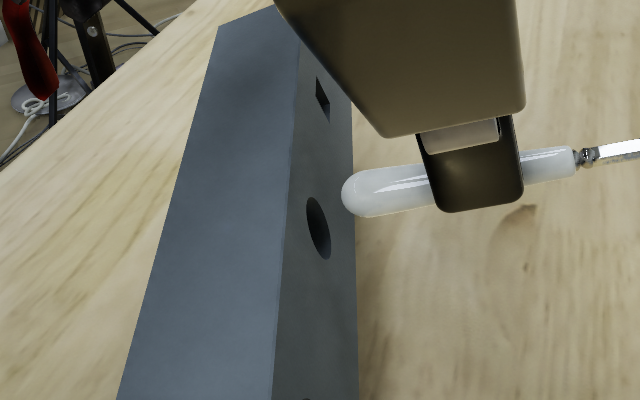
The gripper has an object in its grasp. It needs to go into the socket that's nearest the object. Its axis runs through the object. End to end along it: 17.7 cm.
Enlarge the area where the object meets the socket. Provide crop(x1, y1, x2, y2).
crop(280, 80, 470, 270)
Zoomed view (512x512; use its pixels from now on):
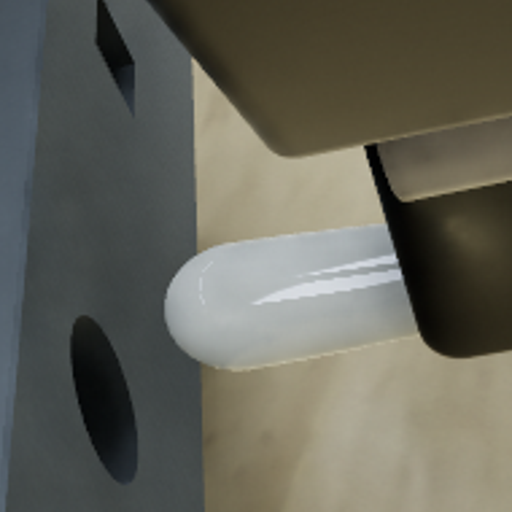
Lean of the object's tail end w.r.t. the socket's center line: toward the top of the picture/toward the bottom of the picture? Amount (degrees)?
Down, 6.9°
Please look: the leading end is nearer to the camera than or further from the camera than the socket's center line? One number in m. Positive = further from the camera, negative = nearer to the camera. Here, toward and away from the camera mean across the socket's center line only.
-0.0001
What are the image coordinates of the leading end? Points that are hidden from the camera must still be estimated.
(167, 317)
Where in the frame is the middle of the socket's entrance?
(105, 399)
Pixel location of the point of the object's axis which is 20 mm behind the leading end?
(357, 285)
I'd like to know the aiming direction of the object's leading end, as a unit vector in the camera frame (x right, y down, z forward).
[-0.94, 0.16, 0.29]
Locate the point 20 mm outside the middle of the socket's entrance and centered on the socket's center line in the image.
(286, 348)
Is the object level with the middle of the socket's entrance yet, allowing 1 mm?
No
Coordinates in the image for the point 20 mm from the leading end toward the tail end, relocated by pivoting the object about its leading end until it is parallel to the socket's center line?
(352, 262)
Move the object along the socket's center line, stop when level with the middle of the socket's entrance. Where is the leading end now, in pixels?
(88, 340)
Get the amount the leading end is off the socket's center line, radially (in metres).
0.0065 m
